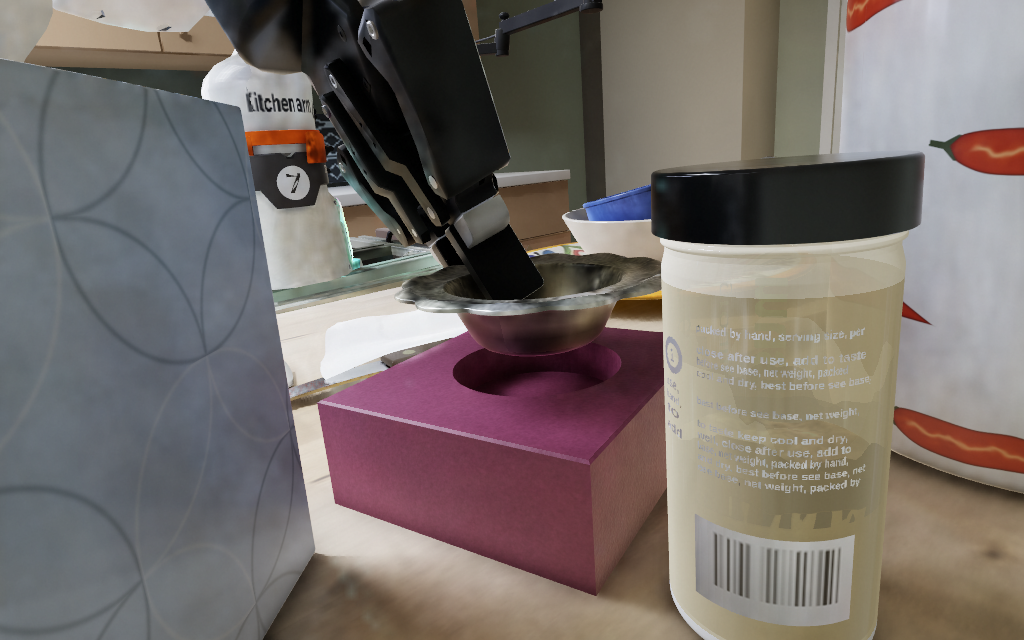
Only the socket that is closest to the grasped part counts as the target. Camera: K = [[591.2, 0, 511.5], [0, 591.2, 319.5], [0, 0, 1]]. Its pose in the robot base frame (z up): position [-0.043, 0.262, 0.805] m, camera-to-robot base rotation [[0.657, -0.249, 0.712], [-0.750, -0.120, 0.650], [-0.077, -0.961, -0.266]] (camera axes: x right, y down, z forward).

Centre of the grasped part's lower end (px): (538, 341)
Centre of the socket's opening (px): (536, 363)
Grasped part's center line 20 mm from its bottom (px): (534, 285)
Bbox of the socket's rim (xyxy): [452, 338, 620, 396]
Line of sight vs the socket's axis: 70 degrees
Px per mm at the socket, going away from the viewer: 0.9
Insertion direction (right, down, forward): [0.08, 0.96, 0.27]
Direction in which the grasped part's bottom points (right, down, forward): [0.08, 0.96, 0.25]
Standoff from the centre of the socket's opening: 10.2 mm
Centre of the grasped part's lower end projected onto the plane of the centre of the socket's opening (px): (540, 368)
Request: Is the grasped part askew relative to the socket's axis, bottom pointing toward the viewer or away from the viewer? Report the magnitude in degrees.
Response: Toward, 1 degree
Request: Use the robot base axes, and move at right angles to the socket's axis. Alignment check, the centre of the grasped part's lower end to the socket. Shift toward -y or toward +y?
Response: +y
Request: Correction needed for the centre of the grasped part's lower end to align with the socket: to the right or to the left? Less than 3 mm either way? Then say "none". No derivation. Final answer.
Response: none
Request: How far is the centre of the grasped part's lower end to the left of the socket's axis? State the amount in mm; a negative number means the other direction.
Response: -1.5
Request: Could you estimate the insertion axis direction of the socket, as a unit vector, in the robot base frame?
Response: [0.00, 0.00, -1.00]
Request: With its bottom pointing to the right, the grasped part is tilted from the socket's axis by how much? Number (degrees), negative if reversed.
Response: 0
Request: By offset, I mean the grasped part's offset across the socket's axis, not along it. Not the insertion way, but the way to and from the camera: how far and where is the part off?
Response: 5.2 mm too close to the camera
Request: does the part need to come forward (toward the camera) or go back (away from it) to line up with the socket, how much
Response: back, 5.2 mm
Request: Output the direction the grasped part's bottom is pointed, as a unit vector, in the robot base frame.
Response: [-0.01, -0.02, -1.00]
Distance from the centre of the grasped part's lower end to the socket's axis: 5.4 mm
